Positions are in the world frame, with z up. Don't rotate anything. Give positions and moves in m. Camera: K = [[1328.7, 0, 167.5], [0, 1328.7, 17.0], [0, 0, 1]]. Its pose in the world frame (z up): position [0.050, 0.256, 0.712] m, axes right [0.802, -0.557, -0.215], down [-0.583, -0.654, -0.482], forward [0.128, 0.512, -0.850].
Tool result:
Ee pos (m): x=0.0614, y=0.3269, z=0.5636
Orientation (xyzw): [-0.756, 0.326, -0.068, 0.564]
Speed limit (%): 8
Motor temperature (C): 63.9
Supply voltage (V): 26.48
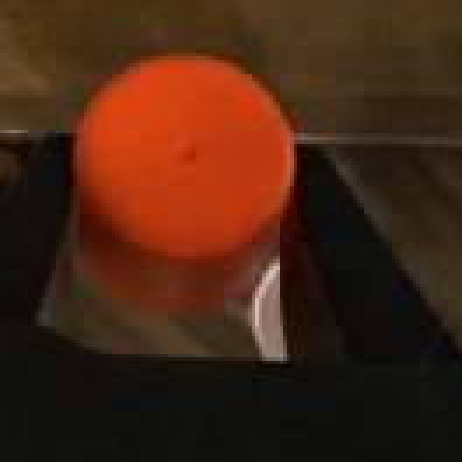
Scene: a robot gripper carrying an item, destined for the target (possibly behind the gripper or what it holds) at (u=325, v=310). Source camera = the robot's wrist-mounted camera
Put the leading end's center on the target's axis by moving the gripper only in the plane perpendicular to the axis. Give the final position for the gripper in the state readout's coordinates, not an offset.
x=0.0724, y=0.3164, z=0.5636

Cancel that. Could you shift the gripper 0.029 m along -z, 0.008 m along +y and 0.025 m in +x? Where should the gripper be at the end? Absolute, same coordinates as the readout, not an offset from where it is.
x=0.0864, y=0.3349, z=0.5346
